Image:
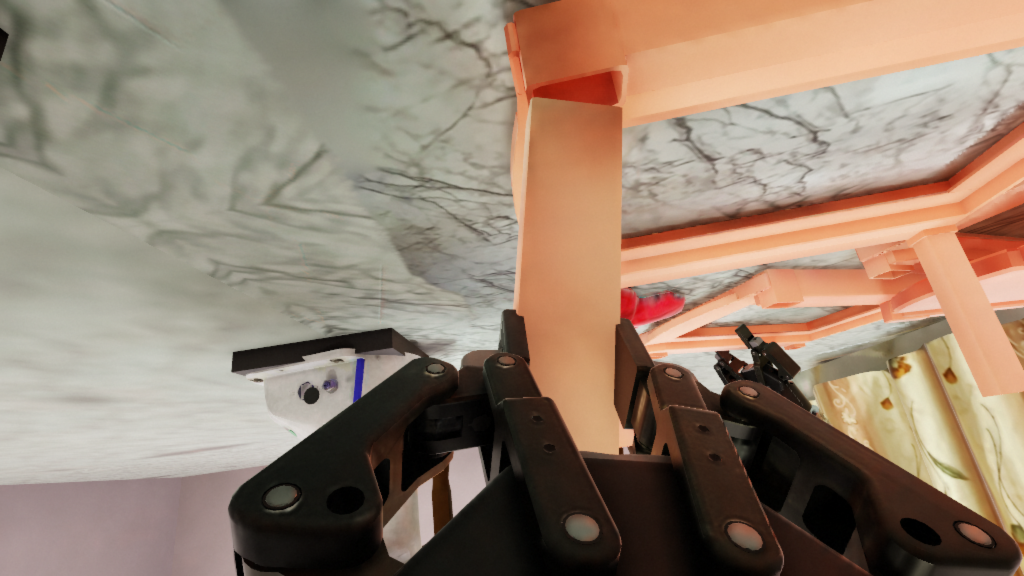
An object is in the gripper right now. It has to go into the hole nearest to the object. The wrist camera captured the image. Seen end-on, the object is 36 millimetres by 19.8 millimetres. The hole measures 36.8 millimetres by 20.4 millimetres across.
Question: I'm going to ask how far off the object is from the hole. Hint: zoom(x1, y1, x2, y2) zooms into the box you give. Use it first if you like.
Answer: zoom(310, 40, 750, 480)
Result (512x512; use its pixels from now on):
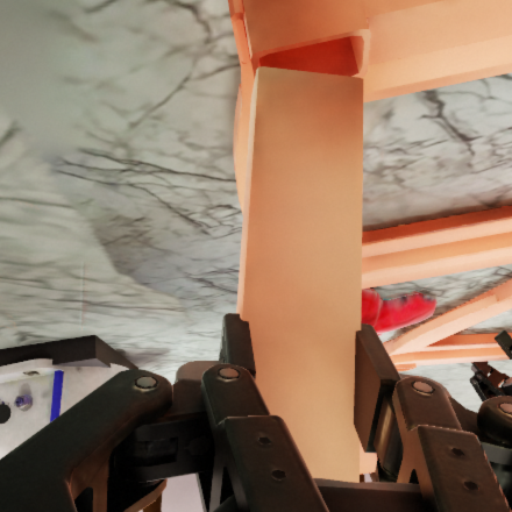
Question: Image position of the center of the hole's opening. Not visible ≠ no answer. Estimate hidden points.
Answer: (311, 65)
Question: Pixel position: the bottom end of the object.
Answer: (305, 89)
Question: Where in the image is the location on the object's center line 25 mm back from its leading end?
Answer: (302, 155)
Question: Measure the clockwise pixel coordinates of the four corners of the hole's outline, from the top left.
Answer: (255, 56), (365, 32), (362, 74), (262, 95)
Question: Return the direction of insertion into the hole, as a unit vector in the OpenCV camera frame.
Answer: [-0.13, -0.93, 0.35]
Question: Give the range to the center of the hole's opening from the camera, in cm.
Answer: 21.2 cm
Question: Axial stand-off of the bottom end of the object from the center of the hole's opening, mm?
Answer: 9.6 mm
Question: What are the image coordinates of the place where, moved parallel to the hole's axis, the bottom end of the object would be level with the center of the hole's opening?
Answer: (300, 67)
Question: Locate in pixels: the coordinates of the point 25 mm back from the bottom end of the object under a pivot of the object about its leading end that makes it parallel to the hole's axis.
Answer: (318, 151)
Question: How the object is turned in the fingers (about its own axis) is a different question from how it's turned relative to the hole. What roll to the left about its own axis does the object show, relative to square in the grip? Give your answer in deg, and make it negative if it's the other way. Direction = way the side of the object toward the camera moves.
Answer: 0
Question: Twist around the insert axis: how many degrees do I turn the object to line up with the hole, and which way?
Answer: 14°, counterclockwise
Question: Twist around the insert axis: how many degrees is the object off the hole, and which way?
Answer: 14°, clockwise
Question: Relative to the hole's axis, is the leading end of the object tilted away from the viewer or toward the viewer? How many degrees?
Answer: 3 degrees toward
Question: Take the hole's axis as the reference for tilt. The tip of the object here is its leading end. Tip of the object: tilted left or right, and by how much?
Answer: Right by 12°
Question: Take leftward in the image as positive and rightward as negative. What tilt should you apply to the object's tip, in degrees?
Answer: 12°
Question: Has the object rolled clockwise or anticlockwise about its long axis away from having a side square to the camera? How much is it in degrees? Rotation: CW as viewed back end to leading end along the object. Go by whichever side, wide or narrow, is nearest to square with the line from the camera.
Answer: 10 degrees clockwise
